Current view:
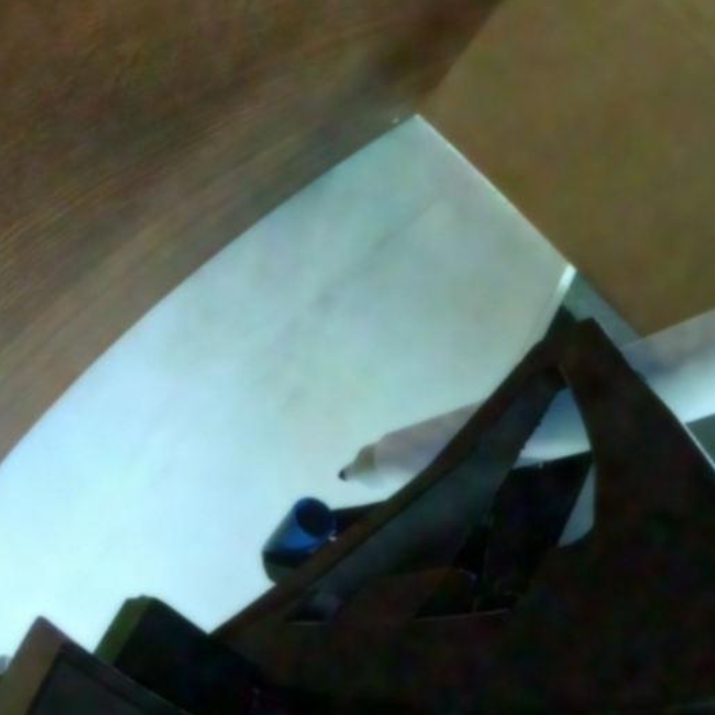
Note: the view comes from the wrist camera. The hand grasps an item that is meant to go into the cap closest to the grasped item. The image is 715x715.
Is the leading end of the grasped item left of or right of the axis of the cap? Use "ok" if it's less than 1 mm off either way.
Left
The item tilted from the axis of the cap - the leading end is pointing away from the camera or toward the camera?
Away
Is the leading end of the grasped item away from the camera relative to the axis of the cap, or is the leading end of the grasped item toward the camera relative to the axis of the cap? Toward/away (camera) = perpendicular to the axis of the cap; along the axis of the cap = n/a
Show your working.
Leading end at (340, 476), cap at (314, 518)
Gap along the axis ≈ 23.7 mm
Pushed straight in, it lands at (311, 509)
Its miss has a component of 4.5 px away from the camera
Scale that way ≈ 2.48 px/mm
Offset = 4.5 / 2.48 = 1.8 mm
Final answer: Away
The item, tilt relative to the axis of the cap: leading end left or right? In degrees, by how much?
Left, 18°
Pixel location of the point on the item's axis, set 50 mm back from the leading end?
(461, 444)
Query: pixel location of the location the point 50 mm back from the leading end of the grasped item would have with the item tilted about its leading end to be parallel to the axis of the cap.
(432, 374)
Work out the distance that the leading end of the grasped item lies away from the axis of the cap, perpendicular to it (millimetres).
3.2 mm
